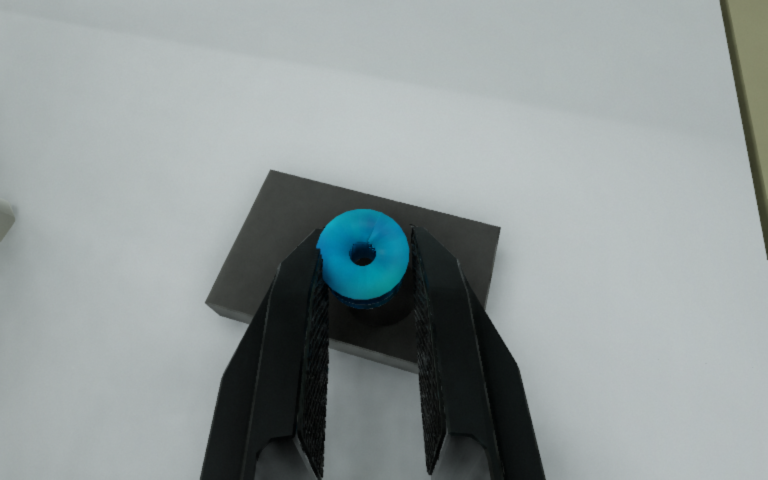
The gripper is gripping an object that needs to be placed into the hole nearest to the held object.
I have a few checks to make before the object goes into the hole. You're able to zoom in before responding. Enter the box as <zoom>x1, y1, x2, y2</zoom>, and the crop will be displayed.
<zoom>290, 180, 470, 360</zoom>
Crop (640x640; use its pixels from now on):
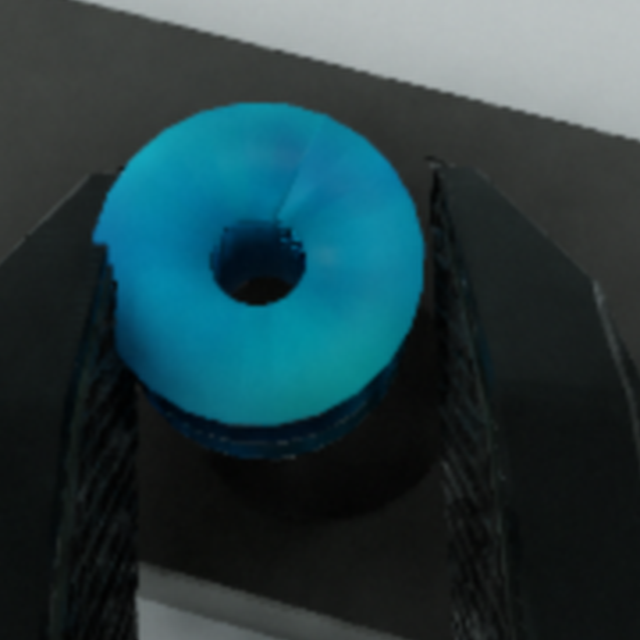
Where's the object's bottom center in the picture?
[266, 316]
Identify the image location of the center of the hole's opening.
[321, 386]
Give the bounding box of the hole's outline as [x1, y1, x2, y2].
[184, 262, 456, 520]
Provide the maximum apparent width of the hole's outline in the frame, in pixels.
273 px
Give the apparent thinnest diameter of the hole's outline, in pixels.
257 px
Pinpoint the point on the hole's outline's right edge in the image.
[457, 381]
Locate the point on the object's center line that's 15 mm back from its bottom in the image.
[258, 264]
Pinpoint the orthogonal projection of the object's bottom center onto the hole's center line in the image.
[321, 335]
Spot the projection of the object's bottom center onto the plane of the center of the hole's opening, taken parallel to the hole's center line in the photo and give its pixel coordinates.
[270, 369]
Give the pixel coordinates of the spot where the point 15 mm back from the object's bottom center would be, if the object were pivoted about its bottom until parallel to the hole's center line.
[259, 226]
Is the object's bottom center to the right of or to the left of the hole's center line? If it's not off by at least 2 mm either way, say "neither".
Left
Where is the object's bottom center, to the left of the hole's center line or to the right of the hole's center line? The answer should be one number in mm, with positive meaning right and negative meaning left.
-3.9
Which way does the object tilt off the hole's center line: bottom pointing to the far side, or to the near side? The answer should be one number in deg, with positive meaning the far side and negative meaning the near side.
10
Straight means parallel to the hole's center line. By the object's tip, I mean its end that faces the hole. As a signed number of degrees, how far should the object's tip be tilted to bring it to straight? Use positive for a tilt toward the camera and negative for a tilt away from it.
+10°
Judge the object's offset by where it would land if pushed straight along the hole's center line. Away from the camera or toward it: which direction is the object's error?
Away from the camera.
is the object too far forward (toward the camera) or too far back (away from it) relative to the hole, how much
too far back, 1.6 mm
